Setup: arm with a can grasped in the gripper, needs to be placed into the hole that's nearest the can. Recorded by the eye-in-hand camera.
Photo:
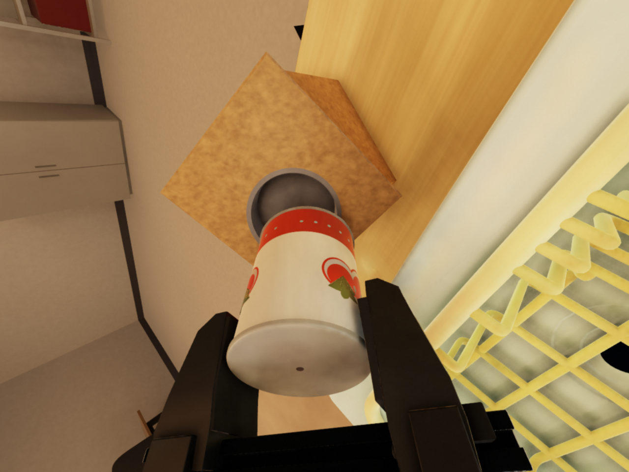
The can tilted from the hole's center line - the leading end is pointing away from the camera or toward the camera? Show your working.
If it were straight, the can would be seen about 23° from end-on
It's seen about 40° from end-on
Its tail end leans 40 - 23 = 17° away from the camera, so its leading end points toward the camera
=> Toward
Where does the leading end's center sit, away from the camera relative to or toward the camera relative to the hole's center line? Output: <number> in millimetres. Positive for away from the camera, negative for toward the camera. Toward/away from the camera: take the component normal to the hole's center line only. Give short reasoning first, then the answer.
Leading end at (307, 246), hole at (294, 216)
Gap along the axis ≈ 21.1 mm
Pushed straight in, it lands at (307, 231)
Its miss has a component of 12.8 px away from the camera
Scale that way ≈ 1.7 px/mm
Offset = 12.8 / 1.7 = 7.5 mm
=> 7.5
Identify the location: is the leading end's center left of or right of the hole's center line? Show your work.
Leading end at (307, 246), hole at (294, 216)
Gap along the axis ≈ 21.1 mm
Pushed straight in, it lands at (307, 231)
Its miss has a component of 15.8 px right
Scale that way ≈ 1.8 px/mm
Offset = 15.8 / 1.8 = 8.8 mm
=> Right
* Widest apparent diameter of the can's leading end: 95 px
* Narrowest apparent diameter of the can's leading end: 72 px
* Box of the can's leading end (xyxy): [259, 206, 354, 278]
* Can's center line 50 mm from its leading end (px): (301, 340)
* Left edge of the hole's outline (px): (251, 210)
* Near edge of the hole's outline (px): (299, 173)
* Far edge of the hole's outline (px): (289, 255)
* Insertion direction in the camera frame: [0.00, -0.36, 0.93]
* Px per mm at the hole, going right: 1.8
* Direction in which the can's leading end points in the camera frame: [0.02, -0.62, 0.79]
